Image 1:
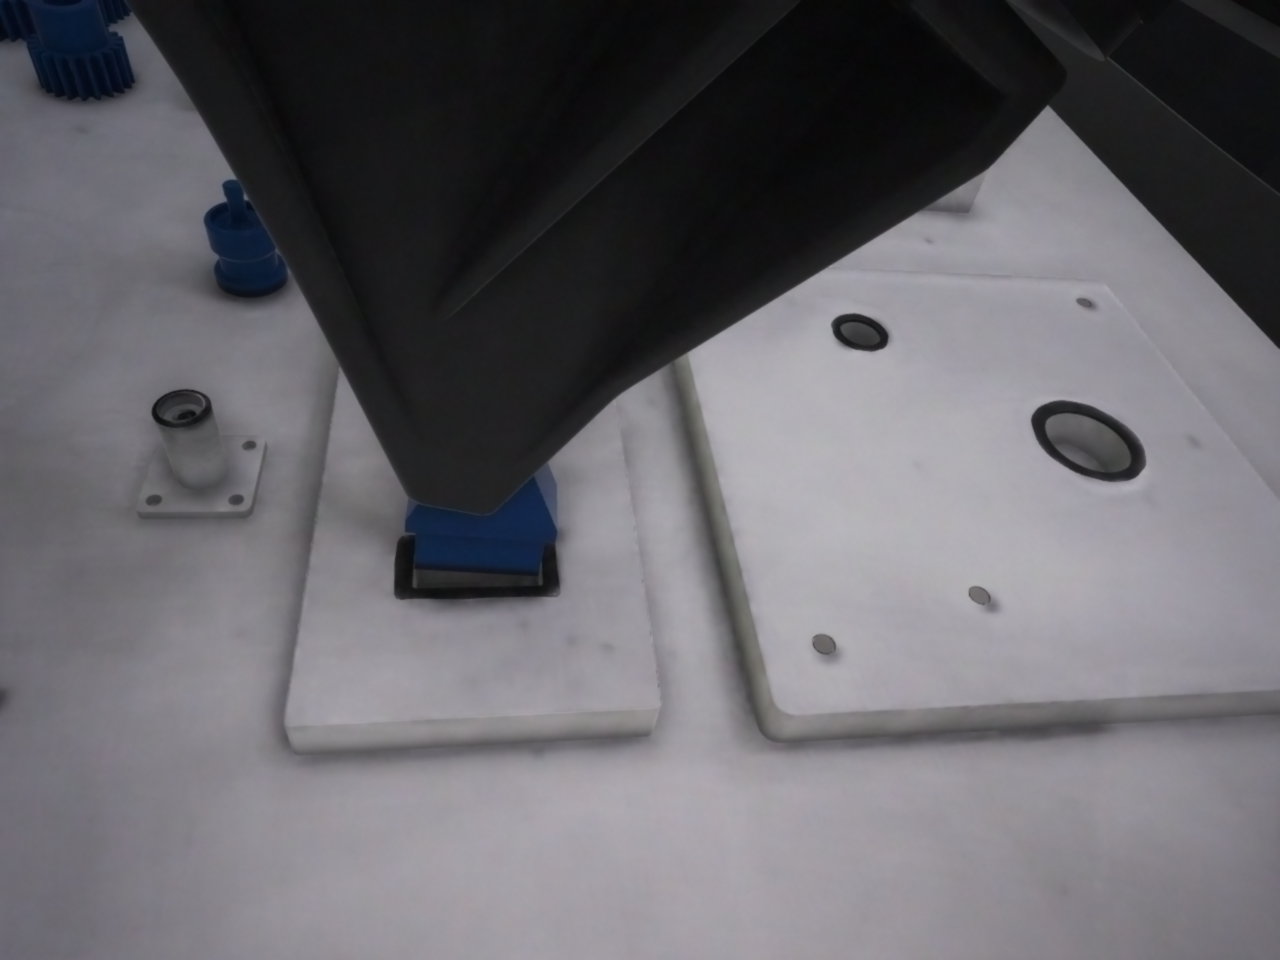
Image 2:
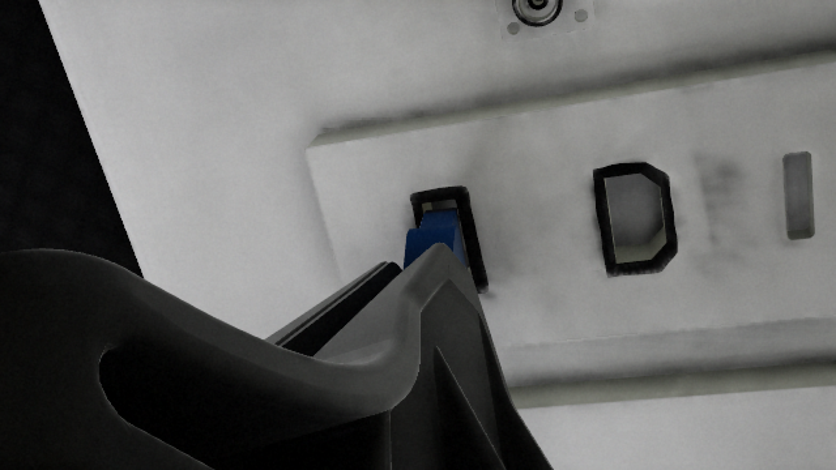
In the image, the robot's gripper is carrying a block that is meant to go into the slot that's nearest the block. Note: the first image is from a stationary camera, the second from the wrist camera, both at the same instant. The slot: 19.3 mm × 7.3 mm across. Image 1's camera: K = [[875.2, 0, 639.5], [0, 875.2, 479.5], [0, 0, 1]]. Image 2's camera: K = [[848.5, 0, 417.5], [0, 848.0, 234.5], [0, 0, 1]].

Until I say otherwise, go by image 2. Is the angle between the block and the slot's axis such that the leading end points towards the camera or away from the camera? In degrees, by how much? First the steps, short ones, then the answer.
If it were straight, the block would be seen about 27° from end-on
It's seen about 30° from end-on
Its tail end leans 30 - 27 = 3° away from the camera, so its leading end points towards the camera
Answer: 3° towards

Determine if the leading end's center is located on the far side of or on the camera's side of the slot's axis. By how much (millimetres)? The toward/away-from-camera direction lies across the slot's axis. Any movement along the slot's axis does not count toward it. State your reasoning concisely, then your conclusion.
Image 2: leading end at [448, 248], slot at [447, 244]
Image 1: leading end at [478, 555], slot at [478, 567]
Let g be the gap along the axis, d the offset away from image 2's camera, and s the offset to the right in image 2
s ≈ 0.4 mm
In image 2 it looks 0.7 mm out along the axis: 0.45 g + 0.89 d = 0.7
In image 1 it looks 1.7 mm out along the axis: 0.6 g - 0.39 d + 0.7 s = 1.7
Solving: g = 2.2 mm, d = -0.3 mm
Answer: 0.3 mm to the camera's side

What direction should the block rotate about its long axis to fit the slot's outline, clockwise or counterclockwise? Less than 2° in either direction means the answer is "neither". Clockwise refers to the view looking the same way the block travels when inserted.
counterclockwise

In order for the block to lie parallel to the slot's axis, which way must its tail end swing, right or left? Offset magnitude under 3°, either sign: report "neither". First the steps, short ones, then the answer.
Leading end at [448, 248]
10 mm back along its center line: [441, 274]
If it were straight, that would be at [440, 271]
The difference has a component of 1.8 px right
At about 5.3 px/mm, that's 1.8 / 5.3 = 0.3 mm
Its tail end leans asin(0.3 / 10) = 2° that way, so its leading end points left
Answer: neither

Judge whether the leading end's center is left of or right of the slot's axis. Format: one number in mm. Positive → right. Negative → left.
0.4
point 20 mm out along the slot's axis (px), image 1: [478, 478]
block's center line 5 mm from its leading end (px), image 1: [480, 534]
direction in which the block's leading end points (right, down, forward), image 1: [-0.20, 0.67, 0.71]
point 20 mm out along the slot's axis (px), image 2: [431, 291]
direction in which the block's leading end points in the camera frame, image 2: [0.16, -0.47, 0.87]
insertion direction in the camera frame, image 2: [0.18, -0.41, 0.89]
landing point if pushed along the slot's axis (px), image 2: [450, 244]
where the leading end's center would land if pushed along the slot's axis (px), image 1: [478, 564]
